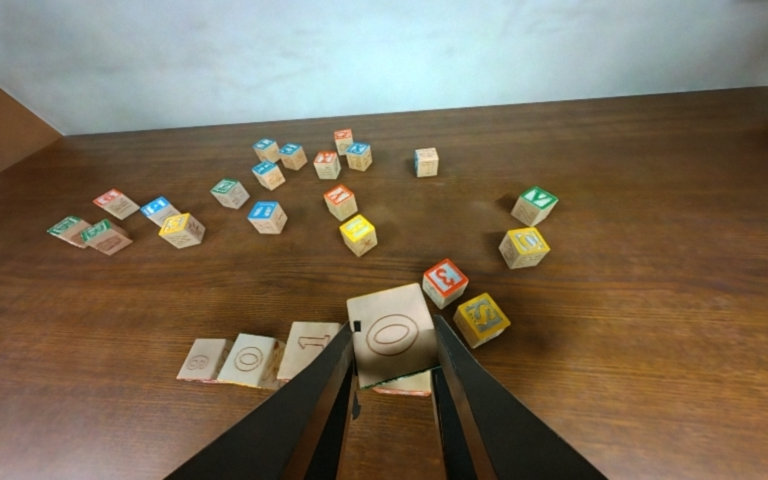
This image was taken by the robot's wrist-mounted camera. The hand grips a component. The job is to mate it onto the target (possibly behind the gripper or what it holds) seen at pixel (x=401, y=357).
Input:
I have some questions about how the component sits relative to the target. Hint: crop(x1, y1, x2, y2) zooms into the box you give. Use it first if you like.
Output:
crop(300, 290, 460, 450)
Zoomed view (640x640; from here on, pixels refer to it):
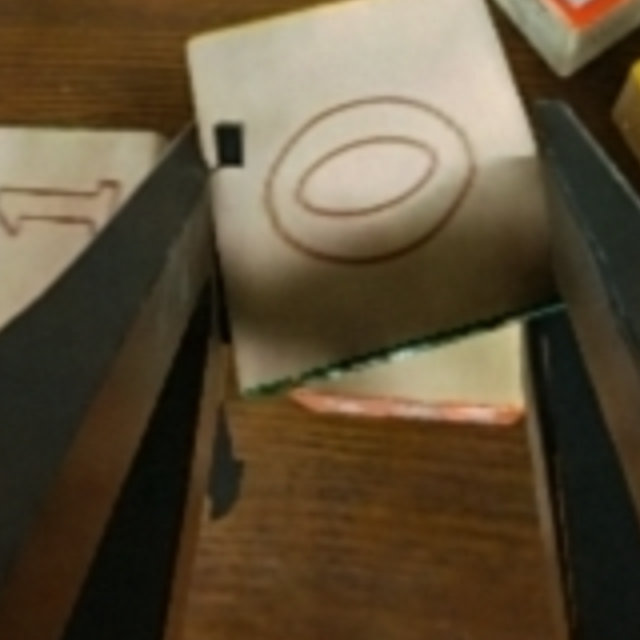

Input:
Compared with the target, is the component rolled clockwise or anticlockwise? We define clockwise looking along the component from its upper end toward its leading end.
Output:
anticlockwise

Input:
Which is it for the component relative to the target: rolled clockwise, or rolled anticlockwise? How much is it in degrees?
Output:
17° anticlockwise
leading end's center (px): (365, 212)

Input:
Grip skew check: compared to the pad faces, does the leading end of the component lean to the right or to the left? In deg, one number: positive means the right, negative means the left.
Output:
-1

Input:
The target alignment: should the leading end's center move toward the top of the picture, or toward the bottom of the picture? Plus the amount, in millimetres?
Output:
2.6 mm down

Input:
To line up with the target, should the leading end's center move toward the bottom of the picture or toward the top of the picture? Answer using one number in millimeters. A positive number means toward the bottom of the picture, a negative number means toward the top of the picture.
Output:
2.6
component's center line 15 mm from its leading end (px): (368, 187)
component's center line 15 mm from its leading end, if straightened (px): (356, 178)

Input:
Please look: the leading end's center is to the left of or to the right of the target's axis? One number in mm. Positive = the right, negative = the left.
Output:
-4.3

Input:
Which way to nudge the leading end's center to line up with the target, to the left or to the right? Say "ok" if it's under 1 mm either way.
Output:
right
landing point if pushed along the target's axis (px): (375, 248)

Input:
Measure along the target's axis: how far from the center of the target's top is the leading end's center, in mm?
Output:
Can't tell exactly from nearly end-on: about 15 to 29 mm. A side view would settle it.
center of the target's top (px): (407, 268)
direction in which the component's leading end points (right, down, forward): [0.01, 0.55, 0.83]

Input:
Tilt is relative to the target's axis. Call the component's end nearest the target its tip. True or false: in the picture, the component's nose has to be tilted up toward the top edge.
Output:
False

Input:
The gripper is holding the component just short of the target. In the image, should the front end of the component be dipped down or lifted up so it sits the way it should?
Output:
down
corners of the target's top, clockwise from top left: (308, 147), (512, 155), (526, 413), (288, 396)

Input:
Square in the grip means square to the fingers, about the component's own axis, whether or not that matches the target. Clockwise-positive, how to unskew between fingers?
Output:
+15°

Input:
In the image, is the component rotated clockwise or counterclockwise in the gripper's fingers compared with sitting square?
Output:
counterclockwise

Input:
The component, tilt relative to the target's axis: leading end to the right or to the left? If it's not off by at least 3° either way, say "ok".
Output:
left

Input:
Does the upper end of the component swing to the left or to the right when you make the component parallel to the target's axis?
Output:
left
